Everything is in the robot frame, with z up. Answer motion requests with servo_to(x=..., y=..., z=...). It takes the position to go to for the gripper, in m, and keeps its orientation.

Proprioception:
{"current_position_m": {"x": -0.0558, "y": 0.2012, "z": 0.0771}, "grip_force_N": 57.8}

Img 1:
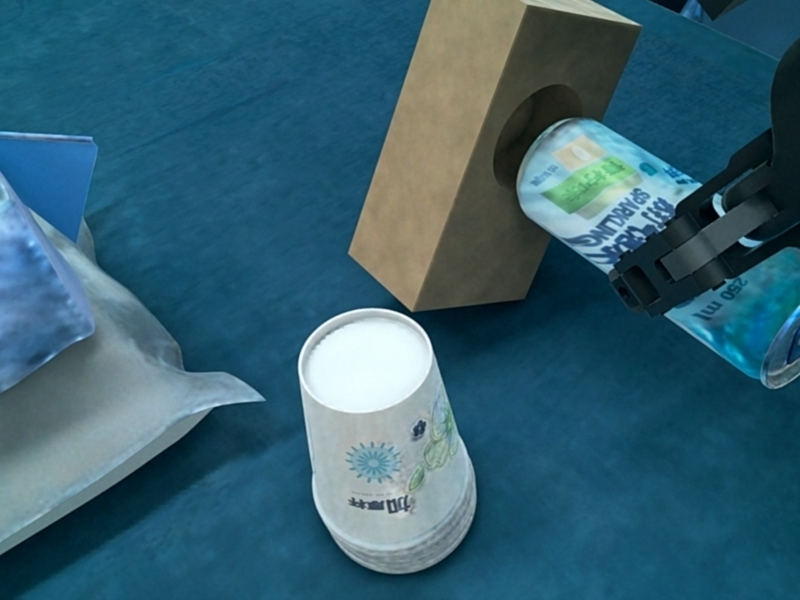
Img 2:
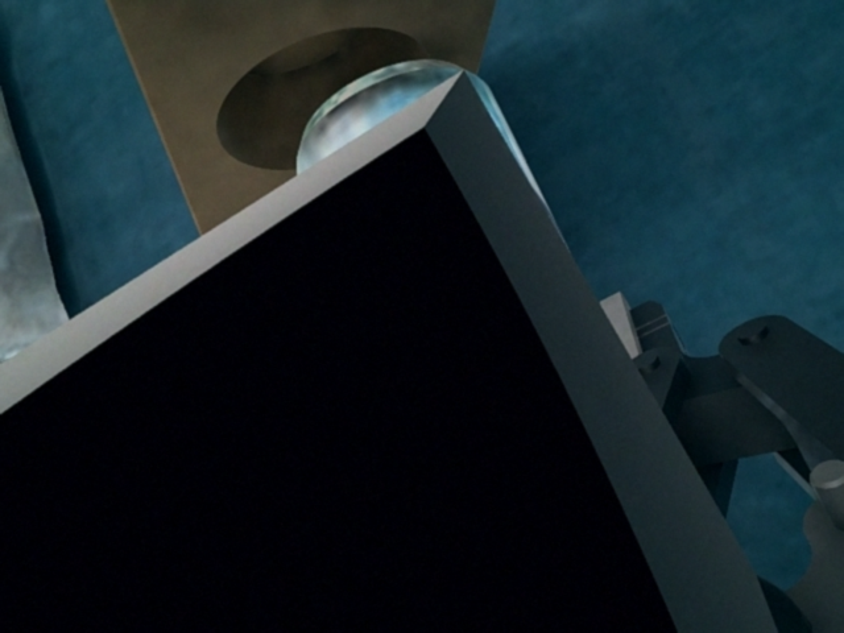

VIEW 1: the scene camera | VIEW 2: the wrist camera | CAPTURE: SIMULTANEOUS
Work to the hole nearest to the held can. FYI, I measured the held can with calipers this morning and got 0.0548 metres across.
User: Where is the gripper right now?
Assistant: {"x": -0.0558, "y": 0.2012, "z": 0.0771}
